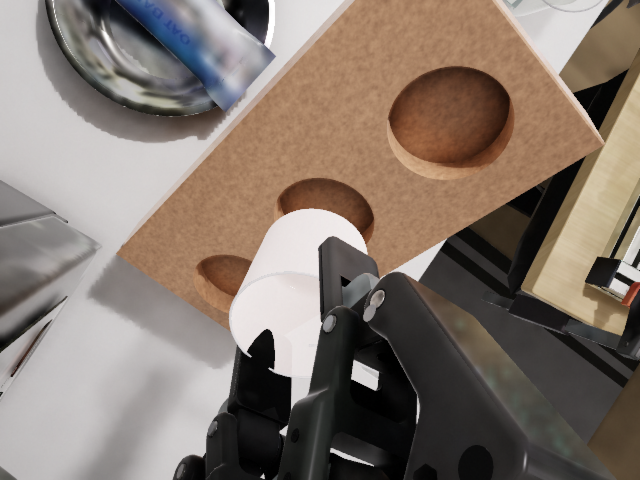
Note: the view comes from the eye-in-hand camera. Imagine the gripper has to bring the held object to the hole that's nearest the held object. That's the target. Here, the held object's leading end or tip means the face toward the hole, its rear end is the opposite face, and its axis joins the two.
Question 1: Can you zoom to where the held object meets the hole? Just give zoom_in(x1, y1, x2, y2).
zoom_in(200, 120, 470, 390)
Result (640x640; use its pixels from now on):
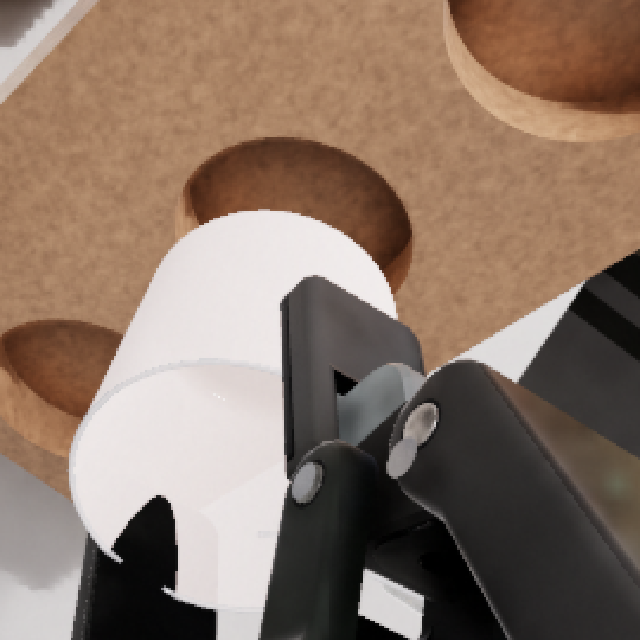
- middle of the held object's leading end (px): (273, 312)
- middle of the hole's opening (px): (292, 239)
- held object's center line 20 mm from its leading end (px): (258, 379)
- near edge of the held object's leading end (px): (299, 210)
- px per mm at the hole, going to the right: 5.2
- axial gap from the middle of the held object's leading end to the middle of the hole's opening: 22.0 mm
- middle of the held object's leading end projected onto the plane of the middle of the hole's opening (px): (292, 238)
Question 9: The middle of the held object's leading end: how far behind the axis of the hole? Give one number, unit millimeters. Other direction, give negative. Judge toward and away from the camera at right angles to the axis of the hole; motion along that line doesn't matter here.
-0.4
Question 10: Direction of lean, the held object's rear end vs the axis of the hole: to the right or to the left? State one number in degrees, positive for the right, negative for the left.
+0.7
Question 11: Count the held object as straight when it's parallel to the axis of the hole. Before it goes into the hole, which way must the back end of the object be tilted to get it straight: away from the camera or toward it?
The back end must be tilted 8.2° away from the camera.
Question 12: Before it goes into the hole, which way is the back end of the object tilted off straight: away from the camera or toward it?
The back end is tilted 8.2° toward the camera.
